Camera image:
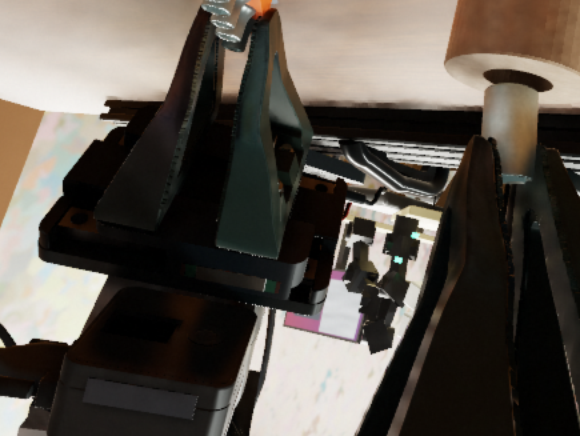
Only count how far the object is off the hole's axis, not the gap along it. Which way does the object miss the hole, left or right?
left
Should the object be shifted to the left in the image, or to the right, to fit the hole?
It should be shifted to the right.
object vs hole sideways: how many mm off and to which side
1 mm, left
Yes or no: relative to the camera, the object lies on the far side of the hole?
Yes
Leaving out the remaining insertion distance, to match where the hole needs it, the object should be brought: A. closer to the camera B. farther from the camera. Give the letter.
A
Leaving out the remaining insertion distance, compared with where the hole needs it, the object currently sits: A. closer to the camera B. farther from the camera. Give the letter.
B
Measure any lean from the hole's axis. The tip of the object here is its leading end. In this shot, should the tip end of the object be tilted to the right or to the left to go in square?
It should be tilted to the right.
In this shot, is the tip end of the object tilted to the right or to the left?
It's tilted to the left.
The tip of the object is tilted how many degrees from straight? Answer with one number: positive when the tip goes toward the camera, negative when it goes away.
-2°
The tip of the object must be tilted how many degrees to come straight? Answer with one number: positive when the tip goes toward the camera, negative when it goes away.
+2°
